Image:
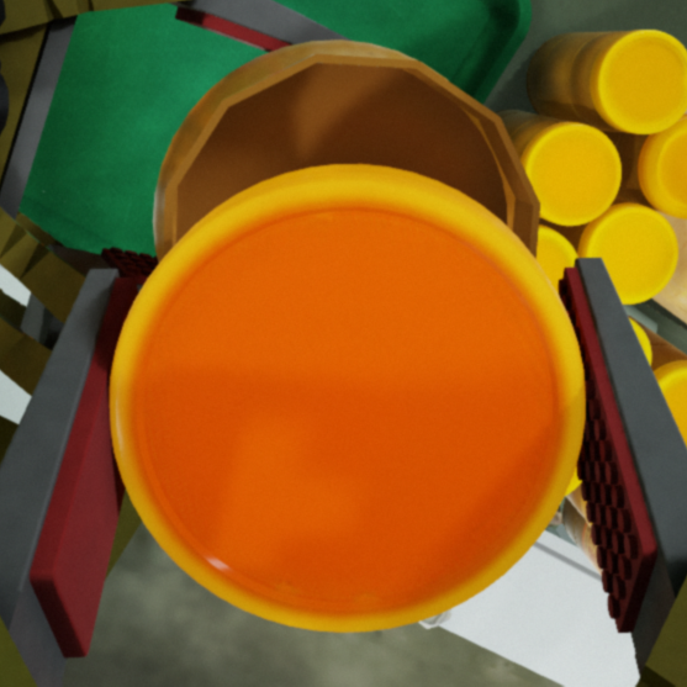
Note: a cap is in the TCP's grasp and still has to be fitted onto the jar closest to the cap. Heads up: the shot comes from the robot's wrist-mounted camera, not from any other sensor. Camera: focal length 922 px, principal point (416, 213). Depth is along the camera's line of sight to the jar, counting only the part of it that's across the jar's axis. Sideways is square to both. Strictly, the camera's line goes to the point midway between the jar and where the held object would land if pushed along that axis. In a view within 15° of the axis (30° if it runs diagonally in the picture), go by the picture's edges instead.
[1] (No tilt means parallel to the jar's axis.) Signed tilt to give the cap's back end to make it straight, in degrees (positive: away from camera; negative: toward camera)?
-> +5°

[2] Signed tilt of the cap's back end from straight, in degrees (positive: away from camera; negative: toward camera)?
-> -5°

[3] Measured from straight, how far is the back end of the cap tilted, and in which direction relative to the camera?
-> 5°, toward the camera

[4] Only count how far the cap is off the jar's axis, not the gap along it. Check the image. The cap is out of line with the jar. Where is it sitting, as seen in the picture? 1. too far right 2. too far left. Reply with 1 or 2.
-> 2

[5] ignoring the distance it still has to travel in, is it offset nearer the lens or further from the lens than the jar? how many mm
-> further from the lens, 18.8 mm

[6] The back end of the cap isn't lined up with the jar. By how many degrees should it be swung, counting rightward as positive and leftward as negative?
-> +8°
